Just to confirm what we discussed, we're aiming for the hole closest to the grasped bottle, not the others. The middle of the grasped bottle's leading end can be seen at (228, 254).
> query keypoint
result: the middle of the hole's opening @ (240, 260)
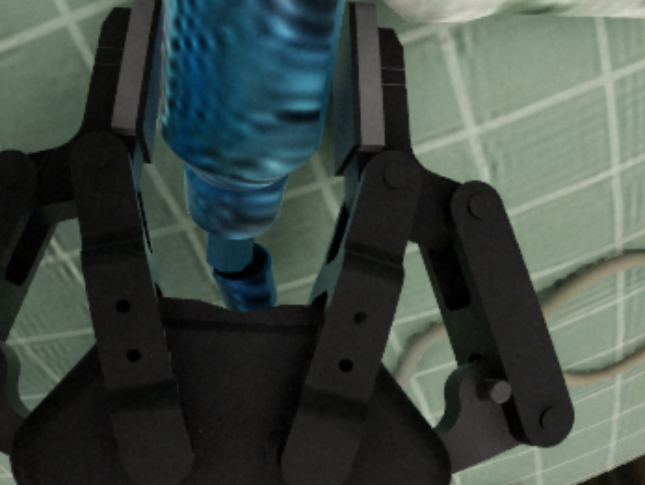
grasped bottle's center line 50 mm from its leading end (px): (241, 126)
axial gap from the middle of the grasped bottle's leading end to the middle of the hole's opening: 3 mm
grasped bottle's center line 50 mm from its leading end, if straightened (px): (190, 116)
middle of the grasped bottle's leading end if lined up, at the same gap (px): (238, 253)
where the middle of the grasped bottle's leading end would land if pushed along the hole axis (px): (230, 261)

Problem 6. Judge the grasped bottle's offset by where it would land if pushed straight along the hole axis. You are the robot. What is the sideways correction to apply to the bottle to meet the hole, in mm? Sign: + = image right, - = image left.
+3 mm

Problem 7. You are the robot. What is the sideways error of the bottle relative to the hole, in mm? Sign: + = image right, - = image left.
-3 mm

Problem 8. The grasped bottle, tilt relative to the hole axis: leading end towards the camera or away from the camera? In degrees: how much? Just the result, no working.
away, 9°

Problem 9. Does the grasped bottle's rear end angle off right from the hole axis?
yes

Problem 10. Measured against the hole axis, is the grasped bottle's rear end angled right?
yes
